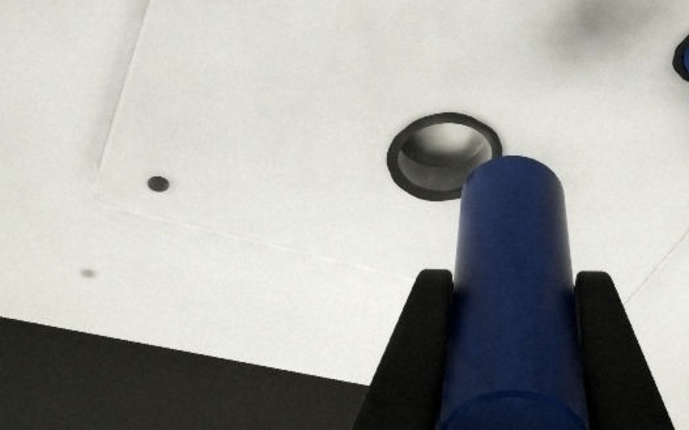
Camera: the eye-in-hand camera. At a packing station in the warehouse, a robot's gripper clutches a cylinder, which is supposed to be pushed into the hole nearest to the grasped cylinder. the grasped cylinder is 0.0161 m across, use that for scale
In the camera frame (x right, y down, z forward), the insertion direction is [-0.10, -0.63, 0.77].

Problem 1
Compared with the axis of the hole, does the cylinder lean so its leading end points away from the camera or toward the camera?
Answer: away
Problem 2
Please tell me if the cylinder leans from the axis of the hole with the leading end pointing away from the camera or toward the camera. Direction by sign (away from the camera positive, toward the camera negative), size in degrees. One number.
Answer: +13
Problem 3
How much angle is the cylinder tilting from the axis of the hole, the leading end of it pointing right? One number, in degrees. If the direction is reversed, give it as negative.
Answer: +6
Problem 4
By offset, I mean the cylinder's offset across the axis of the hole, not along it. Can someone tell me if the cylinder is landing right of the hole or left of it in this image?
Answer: It's landing right of it.
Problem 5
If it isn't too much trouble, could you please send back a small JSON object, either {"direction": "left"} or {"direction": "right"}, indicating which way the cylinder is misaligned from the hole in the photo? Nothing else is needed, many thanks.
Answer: {"direction": "right"}
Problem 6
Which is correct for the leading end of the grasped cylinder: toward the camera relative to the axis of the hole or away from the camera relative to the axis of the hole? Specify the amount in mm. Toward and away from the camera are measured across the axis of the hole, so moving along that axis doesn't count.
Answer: toward, 8.5 mm
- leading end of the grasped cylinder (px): [512, 198]
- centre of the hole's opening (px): [445, 159]
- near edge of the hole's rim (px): [438, 123]
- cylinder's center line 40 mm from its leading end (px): [513, 385]
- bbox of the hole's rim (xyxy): [398, 123, 492, 193]
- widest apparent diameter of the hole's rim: 95 px
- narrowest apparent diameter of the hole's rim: 70 px
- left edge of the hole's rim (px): [398, 166]
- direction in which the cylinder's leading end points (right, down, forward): [0.04, -0.46, 0.89]
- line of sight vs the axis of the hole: 42°
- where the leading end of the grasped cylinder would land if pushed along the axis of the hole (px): [496, 115]
